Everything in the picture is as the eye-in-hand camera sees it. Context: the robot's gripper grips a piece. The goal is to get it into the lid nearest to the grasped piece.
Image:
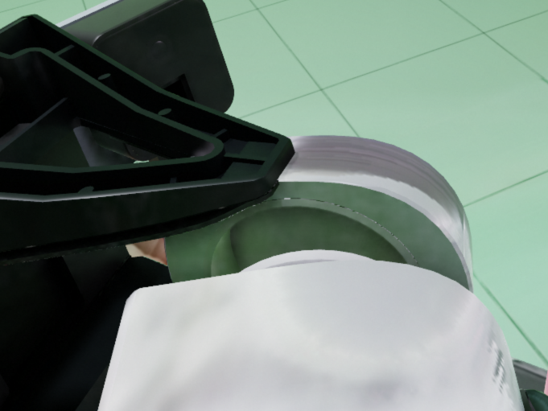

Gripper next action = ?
Tilt the piece's rear end 12 degrees to the left, pivoting on its leading end. Move the piece 3 mm to the left and 5 mm further from the camera. Then slide it straight in.
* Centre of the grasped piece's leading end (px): (318, 334)
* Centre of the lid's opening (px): (312, 293)
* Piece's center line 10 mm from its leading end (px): (318, 389)
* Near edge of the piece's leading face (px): (342, 251)
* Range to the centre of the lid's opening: 12.6 cm
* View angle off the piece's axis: 49 degrees
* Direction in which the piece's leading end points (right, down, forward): [0.00, -0.50, 0.86]
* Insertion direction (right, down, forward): [0.21, -0.48, 0.85]
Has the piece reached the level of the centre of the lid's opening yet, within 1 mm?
No
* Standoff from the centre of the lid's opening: 13 mm
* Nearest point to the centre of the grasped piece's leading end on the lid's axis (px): (295, 349)
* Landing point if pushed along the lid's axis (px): (333, 279)
